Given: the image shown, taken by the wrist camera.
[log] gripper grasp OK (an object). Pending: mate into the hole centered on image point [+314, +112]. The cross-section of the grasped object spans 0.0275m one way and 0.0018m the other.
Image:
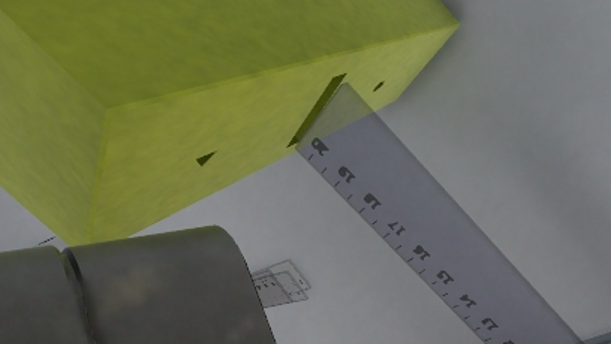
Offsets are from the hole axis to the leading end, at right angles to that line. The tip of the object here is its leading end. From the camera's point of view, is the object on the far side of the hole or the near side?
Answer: The near side
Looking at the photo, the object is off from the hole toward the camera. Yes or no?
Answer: Yes
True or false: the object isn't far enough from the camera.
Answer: True
